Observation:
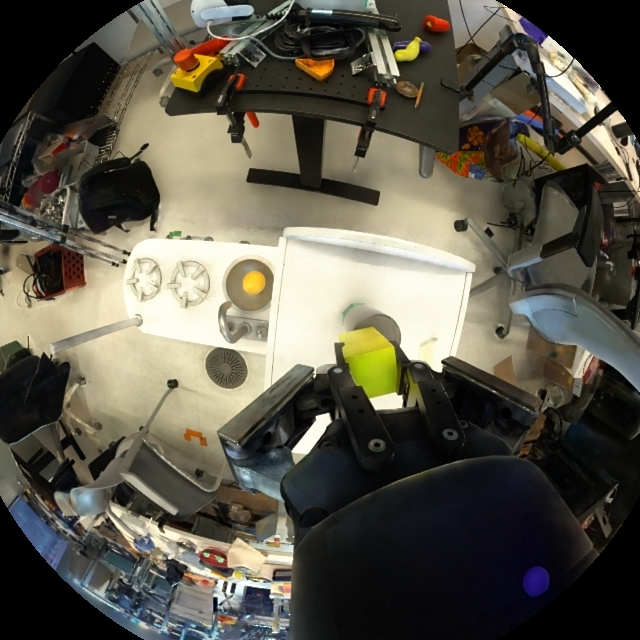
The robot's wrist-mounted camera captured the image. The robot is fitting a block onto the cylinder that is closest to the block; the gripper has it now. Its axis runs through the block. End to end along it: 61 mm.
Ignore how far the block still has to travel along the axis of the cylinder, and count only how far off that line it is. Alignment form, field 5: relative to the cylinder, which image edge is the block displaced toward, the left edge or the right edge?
Left edge
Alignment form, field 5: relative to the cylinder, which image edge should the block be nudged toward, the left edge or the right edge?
Right edge
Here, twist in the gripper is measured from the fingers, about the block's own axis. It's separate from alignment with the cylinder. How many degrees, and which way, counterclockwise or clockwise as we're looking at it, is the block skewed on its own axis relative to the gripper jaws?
11 degrees counterclockwise
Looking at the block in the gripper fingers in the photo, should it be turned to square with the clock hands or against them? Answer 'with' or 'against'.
with
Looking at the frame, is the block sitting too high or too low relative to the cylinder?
Too low
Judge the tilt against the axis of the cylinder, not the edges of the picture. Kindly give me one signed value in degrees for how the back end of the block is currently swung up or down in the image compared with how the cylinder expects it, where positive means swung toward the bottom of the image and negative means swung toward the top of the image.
-2°
